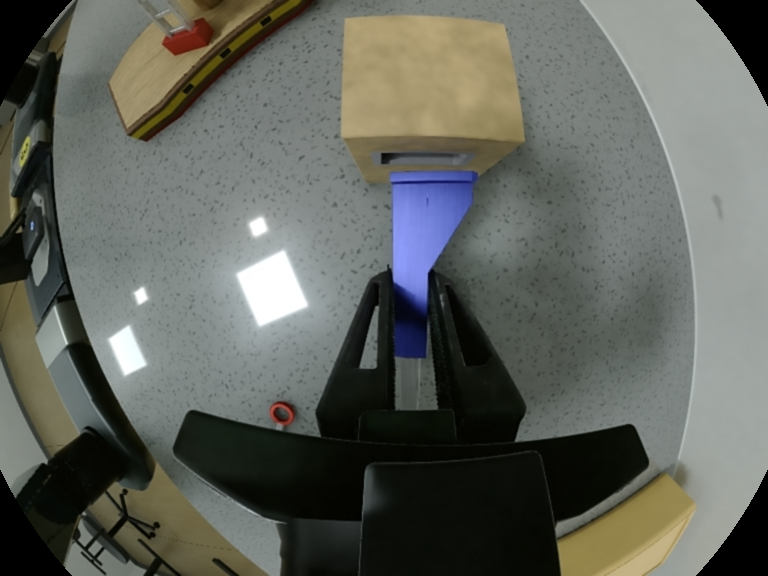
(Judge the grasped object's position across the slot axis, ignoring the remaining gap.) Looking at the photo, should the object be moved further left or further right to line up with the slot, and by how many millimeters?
Further left, 4.7 mm
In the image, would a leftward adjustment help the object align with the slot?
Yes
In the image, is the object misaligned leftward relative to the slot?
No
